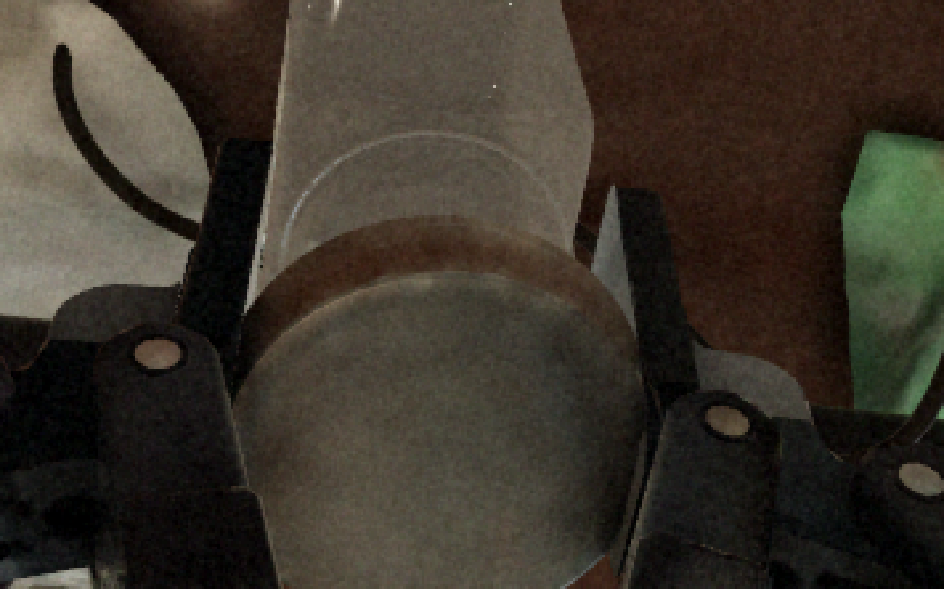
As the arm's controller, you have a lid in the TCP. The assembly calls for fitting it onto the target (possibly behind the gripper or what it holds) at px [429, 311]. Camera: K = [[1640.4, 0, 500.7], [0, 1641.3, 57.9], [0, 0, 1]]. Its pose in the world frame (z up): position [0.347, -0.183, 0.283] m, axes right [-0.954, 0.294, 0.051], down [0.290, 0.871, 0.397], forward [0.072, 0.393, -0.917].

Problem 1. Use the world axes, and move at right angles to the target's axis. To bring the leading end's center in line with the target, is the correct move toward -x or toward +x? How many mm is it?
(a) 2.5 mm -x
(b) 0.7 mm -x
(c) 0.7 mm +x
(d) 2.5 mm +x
d
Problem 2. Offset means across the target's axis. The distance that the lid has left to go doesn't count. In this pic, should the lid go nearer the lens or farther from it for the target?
Farther
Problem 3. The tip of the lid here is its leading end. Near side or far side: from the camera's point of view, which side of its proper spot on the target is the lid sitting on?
Near side
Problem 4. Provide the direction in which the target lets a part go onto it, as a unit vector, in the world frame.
[0.00, 0.00, -1.00]
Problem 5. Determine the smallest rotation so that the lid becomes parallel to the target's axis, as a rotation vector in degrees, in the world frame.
[0, 0, 0]
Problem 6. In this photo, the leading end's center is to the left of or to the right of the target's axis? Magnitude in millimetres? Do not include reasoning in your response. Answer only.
0.2 mm right
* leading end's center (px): x=432, y=399
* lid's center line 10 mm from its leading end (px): x=434, y=457
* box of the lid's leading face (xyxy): [220, 213, 642, 566]
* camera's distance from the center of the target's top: 20.7 cm
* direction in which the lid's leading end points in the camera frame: [-0.06, -0.40, 0.91]
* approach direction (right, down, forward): [-0.05, -0.40, 0.92]
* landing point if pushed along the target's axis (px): x=429, y=257
